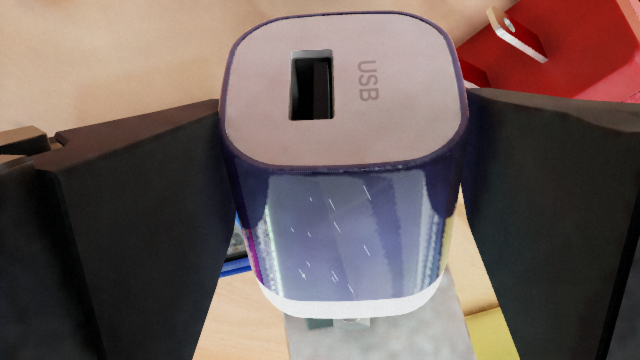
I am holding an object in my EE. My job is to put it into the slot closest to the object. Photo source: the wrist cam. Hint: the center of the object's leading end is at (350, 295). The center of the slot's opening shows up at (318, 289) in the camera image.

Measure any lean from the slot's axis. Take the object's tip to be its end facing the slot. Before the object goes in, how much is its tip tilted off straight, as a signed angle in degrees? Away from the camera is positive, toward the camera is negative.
-11°
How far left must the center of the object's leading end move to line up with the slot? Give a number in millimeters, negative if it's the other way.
6.1
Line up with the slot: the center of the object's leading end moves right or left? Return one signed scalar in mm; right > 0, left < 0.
-6.1
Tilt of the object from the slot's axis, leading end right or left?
Right
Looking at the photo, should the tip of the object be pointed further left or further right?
It should be pointed further left.
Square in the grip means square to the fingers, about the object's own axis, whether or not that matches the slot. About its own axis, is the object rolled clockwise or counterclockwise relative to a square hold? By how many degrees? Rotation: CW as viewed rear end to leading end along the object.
0°
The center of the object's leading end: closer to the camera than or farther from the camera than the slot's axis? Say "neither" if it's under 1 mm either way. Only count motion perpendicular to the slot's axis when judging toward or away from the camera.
Closer
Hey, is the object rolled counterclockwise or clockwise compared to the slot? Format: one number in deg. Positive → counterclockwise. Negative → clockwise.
-10
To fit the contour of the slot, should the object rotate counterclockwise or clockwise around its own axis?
Counterclockwise
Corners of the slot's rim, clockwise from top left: (294, 257), (329, 251), (344, 324), (307, 330)
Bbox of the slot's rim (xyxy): [294, 251, 344, 330]
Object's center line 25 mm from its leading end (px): (346, 211)
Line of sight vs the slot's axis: 20°
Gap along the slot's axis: 4.2 mm
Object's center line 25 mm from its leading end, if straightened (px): (361, 238)
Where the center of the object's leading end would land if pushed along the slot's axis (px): (349, 303)
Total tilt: 12°
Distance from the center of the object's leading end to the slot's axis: 6.3 mm
